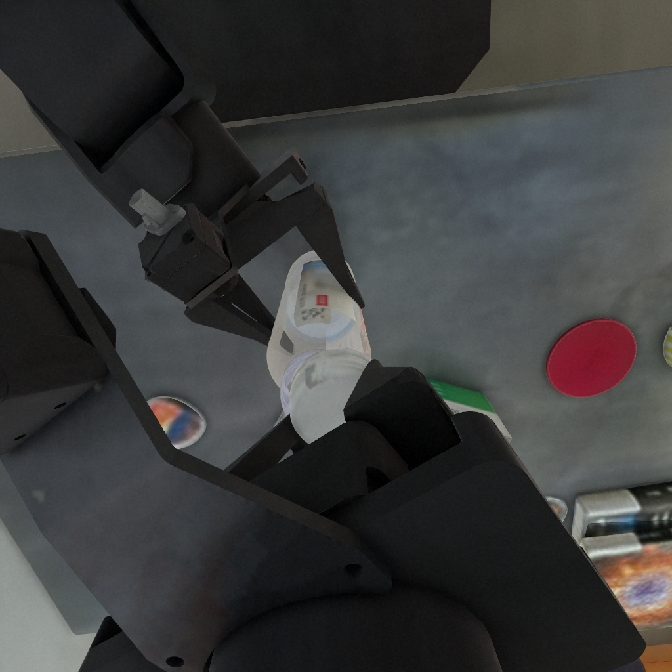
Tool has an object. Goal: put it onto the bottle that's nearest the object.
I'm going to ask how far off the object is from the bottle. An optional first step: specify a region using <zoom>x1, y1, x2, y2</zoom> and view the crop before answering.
<zoom>240, 260, 430, 450</zoom>
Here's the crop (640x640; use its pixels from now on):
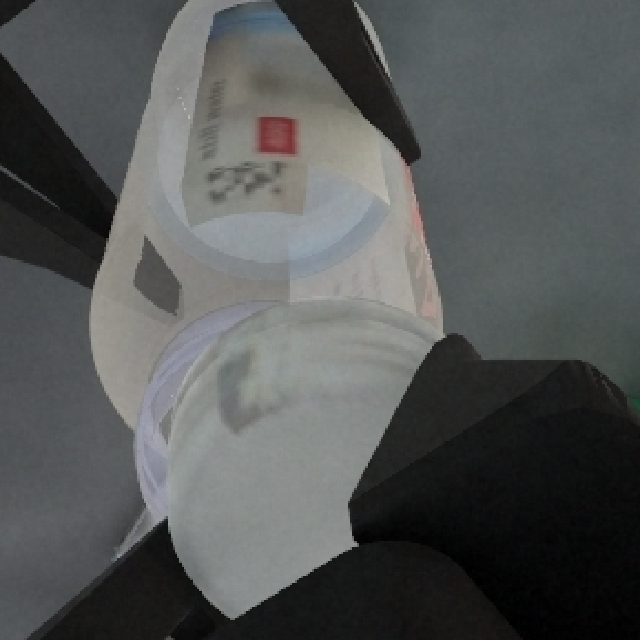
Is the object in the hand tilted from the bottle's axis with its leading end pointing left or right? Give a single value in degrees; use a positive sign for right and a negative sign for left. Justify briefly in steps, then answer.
Leading end at [330, 433]
20 mm back along its center line: [335, 523]
If it were straight, that would be at [336, 523]
The difference has a component of 0.9 px left
At about 8.46 px/mm, that's 0.9 / 8.46 = 0.1 mm
Its tail end leans asin(0.1 / 20) = 0° that way
Answer: 0
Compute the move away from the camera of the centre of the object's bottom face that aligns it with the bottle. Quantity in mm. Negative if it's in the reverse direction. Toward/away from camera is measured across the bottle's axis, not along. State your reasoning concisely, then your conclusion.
Leading end at [330, 433], bottle at [265, 472]
Gap along the axis ≈ 4.0 mm
Pushed straight on, it lands at [329, 417]
Its miss has a component of 52.6 px toward the camera
Scale that way ≈ 6.29 px/mm
Offset = 52.6 / 6.29 = 8.4 mm
Answer: 8.4
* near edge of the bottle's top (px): [261, 359]
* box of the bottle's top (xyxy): [139, 362, 390, 573]
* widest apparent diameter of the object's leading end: 319 px
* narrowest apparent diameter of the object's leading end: 270 px
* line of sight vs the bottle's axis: 33°
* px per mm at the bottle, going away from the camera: 6.2
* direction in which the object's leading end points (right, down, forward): [-0.02, -0.41, 0.91]
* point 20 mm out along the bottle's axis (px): [263, 562]
